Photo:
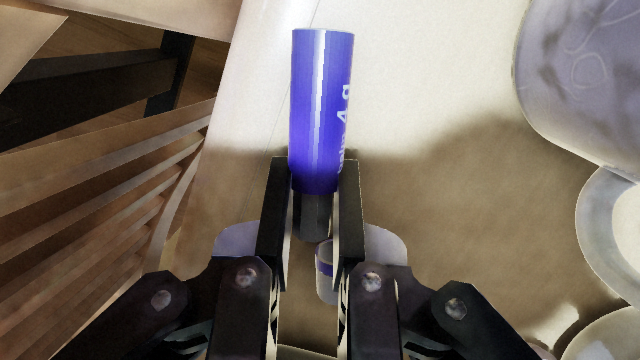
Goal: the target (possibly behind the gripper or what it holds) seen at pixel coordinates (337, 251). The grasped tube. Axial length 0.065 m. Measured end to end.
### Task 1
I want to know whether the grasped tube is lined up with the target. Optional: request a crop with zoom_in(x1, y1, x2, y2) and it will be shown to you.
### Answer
zoom_in(160, 0, 460, 300)
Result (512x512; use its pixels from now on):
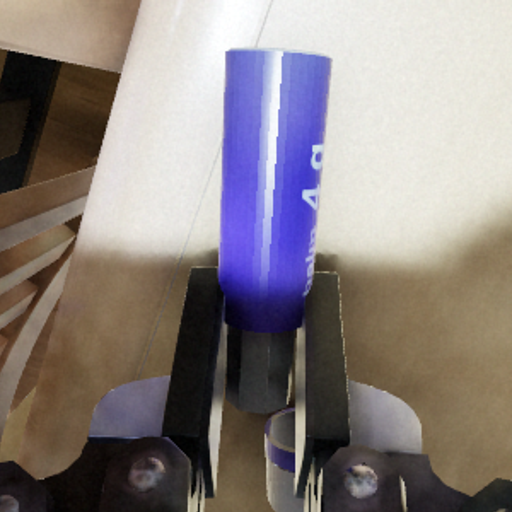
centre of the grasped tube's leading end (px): [258, 397]
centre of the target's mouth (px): [302, 428]
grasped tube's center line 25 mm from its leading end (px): [265, 281]
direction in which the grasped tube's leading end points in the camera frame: [-0.07, 0.94, 0.34]
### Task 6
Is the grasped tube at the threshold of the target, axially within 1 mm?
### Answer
no
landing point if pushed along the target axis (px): [260, 456]
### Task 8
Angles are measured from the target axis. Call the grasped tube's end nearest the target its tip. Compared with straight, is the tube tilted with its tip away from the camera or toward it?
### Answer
It's tilted with its tip toward the camera.
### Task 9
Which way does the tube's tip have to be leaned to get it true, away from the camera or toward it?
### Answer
Away
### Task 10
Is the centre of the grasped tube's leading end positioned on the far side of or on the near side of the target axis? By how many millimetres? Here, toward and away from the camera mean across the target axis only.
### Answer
near side, 10 mm
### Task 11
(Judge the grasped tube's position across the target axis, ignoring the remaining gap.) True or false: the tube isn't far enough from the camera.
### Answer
True
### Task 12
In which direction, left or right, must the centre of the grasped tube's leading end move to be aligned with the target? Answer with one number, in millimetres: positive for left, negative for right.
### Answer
-10
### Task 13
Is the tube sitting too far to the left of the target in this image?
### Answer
Yes
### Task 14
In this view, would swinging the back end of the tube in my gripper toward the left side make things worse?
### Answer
No
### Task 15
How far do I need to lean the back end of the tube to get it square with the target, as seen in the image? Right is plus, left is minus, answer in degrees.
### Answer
-5.2°
